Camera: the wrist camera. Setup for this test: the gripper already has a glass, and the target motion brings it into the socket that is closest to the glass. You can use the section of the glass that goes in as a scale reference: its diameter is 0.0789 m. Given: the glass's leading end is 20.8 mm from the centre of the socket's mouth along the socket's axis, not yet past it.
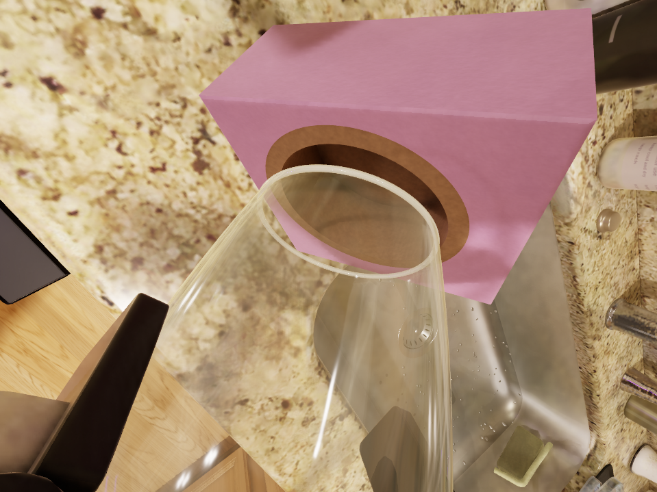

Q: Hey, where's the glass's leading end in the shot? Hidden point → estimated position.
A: (344, 232)
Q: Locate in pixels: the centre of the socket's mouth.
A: (358, 213)
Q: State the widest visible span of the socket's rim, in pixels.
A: 177
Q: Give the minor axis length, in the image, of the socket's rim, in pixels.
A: 98
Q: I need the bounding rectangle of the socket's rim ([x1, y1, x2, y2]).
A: [281, 144, 447, 260]
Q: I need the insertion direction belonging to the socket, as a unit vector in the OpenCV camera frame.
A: [0.38, -0.80, 0.48]
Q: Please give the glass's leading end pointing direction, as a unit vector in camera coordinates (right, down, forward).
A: [0.25, -0.81, 0.54]
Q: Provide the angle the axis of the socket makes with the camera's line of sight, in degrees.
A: 57.7
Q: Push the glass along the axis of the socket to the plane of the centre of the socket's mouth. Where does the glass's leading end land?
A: (364, 191)
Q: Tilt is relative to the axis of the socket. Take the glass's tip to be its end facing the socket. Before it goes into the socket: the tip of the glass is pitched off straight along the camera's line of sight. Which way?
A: Away from the lens
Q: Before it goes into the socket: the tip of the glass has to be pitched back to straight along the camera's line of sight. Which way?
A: Toward the lens
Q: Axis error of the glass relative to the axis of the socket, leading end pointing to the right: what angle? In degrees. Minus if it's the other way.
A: -6.9
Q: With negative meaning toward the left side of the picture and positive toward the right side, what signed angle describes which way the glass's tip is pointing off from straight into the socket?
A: -6.9°
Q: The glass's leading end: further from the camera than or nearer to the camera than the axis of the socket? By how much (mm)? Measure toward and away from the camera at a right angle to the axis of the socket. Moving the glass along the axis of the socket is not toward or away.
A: 16.8 mm nearer
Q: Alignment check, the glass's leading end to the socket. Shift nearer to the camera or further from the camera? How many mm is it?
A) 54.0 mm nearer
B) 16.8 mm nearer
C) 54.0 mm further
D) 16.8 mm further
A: D
